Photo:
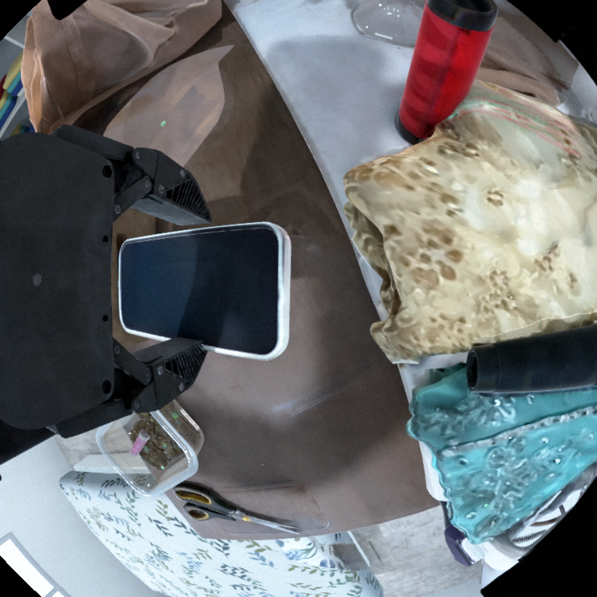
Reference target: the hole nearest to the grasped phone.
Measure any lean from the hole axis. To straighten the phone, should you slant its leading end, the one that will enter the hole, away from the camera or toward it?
toward
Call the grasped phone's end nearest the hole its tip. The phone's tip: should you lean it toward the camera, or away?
toward
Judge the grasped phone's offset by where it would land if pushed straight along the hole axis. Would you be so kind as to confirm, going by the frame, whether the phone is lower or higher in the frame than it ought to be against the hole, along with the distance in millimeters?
Lower, 7.3 mm
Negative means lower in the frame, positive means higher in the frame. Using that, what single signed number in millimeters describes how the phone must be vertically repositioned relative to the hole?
+7.3 mm
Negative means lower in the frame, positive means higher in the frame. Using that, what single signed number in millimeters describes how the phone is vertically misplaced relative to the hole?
-7.3 mm
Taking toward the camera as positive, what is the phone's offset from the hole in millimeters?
8.5 mm
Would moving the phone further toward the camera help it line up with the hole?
No
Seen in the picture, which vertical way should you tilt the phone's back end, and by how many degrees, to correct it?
Up, 5.1°
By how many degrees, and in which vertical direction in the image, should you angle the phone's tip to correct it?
5.1° down
